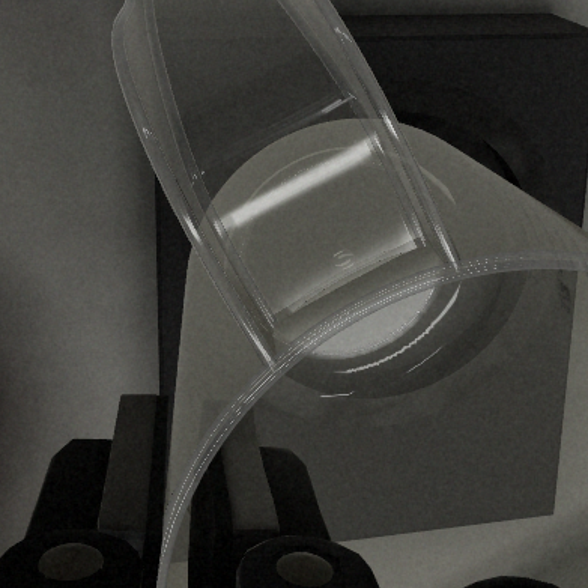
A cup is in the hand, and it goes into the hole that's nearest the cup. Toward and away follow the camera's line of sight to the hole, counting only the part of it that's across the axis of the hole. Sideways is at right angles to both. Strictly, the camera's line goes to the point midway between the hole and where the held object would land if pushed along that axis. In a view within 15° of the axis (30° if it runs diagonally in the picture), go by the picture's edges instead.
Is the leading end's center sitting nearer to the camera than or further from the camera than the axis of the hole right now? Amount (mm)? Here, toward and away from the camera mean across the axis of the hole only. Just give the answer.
nearer, 12.3 mm
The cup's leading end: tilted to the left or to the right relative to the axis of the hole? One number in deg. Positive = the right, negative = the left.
-1
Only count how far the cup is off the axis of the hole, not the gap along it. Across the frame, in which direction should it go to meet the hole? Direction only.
right
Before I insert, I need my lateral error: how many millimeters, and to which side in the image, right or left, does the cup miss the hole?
8.3 mm, left
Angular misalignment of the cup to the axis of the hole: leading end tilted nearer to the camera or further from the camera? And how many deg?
further, 1°
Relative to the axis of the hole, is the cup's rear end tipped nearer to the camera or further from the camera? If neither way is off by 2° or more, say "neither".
neither
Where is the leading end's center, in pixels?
(342, 257)
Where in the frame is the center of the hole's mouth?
(386, 260)
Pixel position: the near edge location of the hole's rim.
(319, 131)
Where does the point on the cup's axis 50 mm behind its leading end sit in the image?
(411, 396)
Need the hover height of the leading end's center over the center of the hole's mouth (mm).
10.8 mm
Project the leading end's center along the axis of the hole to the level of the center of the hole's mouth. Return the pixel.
(332, 236)
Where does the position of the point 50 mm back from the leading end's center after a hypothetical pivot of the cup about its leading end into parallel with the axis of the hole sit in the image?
(409, 400)
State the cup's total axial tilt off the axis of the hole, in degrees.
1°
